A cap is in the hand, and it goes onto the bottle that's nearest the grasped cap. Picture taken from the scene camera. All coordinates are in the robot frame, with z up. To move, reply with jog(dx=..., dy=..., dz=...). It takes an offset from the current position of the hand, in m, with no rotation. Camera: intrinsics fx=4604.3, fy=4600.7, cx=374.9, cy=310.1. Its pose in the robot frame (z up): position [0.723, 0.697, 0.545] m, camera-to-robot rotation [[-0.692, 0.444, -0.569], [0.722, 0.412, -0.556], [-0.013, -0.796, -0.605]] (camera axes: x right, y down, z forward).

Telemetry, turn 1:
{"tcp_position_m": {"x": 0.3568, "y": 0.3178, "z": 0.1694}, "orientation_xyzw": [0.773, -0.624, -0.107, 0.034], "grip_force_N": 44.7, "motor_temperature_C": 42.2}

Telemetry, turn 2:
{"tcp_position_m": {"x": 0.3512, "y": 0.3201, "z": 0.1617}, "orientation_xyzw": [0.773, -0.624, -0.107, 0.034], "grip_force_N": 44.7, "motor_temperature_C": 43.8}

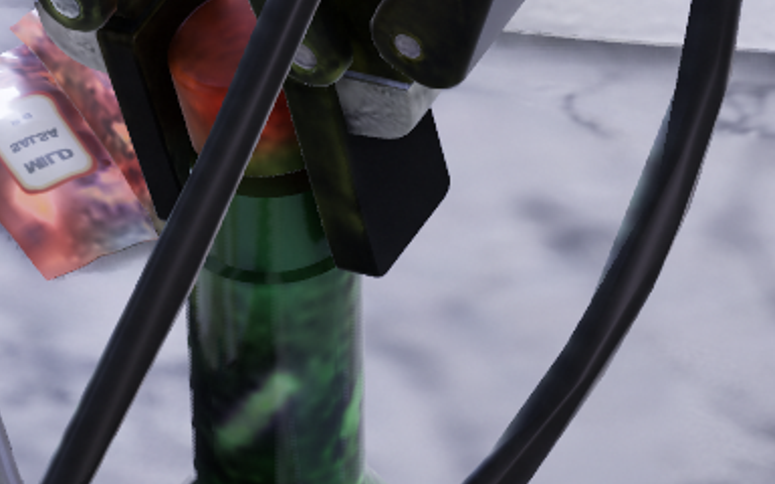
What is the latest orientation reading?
[0.773, -0.624, -0.107, 0.034]

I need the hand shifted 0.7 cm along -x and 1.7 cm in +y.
jog(dx=-0.0070, dy=0.0170, dz=0.0000)

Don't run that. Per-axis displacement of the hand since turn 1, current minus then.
{"x": -0.0056, "y": 0.0023, "z": -0.0077}

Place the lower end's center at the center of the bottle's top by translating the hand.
jog(dx=0.0026, dy=0.0002, dz=-0.0040)
